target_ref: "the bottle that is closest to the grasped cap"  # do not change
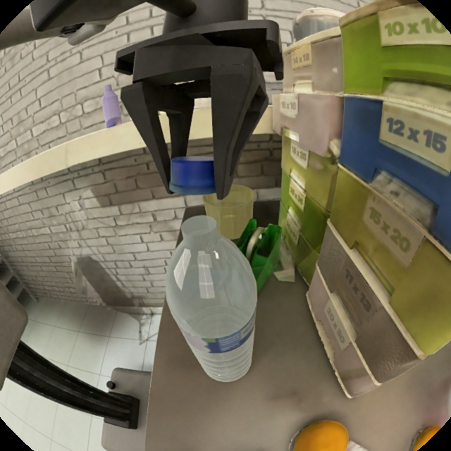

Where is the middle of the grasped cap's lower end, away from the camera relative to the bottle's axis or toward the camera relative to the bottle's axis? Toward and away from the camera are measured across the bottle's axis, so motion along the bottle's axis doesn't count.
Away
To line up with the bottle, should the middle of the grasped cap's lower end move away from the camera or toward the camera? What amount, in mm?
Toward, 4.9 mm
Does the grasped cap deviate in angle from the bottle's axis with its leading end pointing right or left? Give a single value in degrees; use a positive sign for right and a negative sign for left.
-9
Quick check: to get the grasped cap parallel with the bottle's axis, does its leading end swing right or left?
Right
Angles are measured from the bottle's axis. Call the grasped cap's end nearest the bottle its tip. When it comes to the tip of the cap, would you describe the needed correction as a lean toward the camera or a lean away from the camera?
Away
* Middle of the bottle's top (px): (198, 224)
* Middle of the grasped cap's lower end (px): (195, 187)
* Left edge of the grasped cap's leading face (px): (169, 188)
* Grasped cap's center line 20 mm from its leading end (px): (196, 158)
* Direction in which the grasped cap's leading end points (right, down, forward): [-0.06, 0.91, 0.41]
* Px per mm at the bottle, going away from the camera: 0.8
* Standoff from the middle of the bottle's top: 26.5 mm
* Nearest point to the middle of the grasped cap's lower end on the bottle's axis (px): (192, 191)
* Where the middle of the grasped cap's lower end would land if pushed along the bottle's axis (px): (201, 220)
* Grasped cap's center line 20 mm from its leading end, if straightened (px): (191, 159)
